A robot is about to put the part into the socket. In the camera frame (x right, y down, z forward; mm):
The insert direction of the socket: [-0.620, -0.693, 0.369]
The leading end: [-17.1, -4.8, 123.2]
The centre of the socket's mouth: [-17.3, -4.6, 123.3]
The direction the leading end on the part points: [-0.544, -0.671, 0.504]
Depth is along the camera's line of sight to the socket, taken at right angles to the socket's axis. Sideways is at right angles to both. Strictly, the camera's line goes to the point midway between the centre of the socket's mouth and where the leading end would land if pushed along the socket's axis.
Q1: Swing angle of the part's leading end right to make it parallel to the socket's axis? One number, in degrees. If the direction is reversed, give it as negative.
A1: -3

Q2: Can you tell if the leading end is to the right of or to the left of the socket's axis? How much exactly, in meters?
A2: 0.000 m

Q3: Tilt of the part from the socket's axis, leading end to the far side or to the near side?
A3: far side
